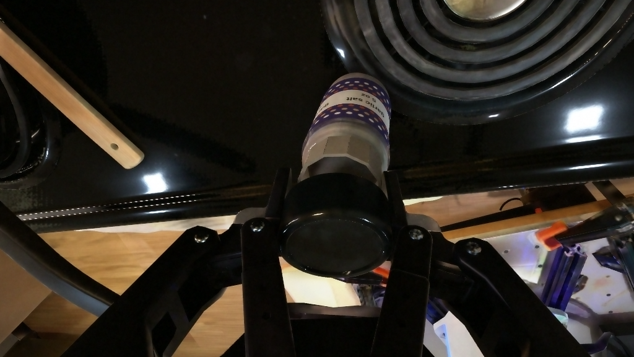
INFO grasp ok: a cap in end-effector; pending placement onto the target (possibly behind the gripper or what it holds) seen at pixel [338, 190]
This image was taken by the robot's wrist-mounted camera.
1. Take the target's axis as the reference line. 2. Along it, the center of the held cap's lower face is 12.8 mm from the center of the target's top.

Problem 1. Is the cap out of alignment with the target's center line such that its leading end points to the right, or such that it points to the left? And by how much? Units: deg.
Left, 7 degrees
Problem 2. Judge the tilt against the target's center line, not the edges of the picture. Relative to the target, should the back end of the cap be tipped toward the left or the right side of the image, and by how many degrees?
Toward the left side, 7 degrees
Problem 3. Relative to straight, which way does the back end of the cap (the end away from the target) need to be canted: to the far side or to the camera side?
Camera side
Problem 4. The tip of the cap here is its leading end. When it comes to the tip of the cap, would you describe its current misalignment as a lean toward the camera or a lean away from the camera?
Toward
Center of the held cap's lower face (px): [336, 208]
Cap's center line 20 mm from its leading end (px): [335, 247]
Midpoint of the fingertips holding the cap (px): [336, 183]
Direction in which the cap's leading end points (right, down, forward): [0.07, -0.70, 0.71]
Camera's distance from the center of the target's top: 15.9 cm
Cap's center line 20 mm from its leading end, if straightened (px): [329, 241]
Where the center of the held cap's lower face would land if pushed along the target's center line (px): [340, 191]
